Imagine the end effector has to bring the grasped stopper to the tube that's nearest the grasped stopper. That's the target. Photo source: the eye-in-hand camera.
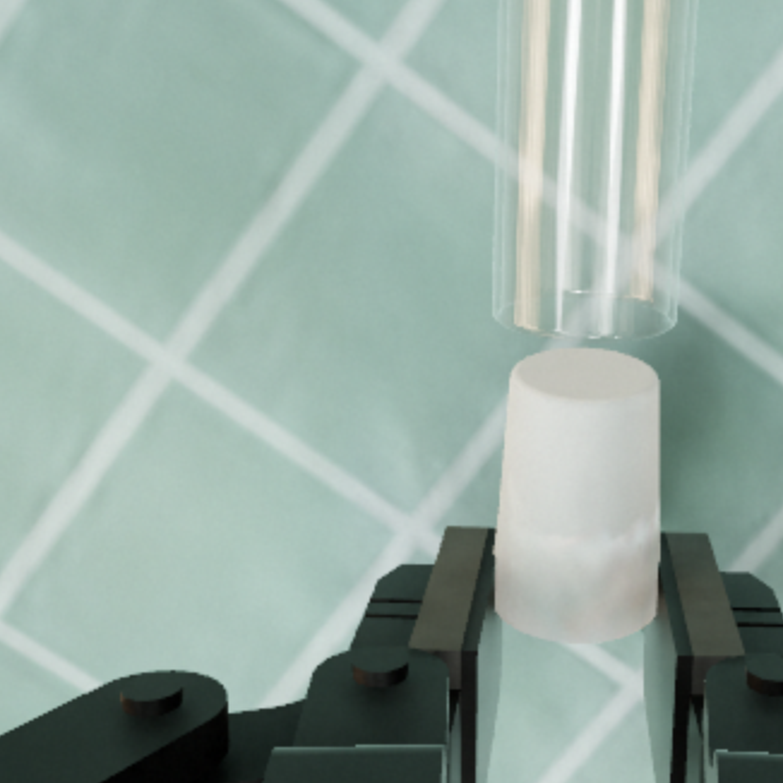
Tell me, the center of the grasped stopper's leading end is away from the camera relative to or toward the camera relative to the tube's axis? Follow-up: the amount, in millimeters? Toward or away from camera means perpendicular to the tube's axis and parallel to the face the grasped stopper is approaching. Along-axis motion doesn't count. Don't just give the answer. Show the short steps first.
Leading end at (585, 372), tube at (584, 317)
Gap along the axis ≈ 5.2 mm
Pushed straight in, it lands at (587, 324)
Its miss has a component of 7.5 px toward the camera
Scale that way ≈ 2.41 px/mm
Offset = 7.5 / 2.41 = 3.1 mm
So: toward, 3.1 mm
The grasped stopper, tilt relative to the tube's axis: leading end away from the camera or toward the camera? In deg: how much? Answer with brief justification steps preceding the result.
Leading end at (585, 372)
20 mm back along its center line: (578, 536)
If it were straight, that would be at (577, 543)
The difference has a component of 6.6 px away from the camera
At about 3.73 px/mm, that's 6.6 / 3.73 = 1.8 mm
Its tail end leans asin(1.8 / 20) = 5° that way, so its leading end points toward the camera
So: toward, 5 deg
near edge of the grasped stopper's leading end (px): (583, 402)
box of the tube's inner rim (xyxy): [500, 296, 668, 340]
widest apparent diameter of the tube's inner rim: 168 px
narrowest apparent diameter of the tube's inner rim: 43 px
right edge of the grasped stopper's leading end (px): (660, 375)
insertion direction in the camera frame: [0.04, -0.95, -0.31]
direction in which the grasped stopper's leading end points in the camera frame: [0.04, -0.92, -0.39]
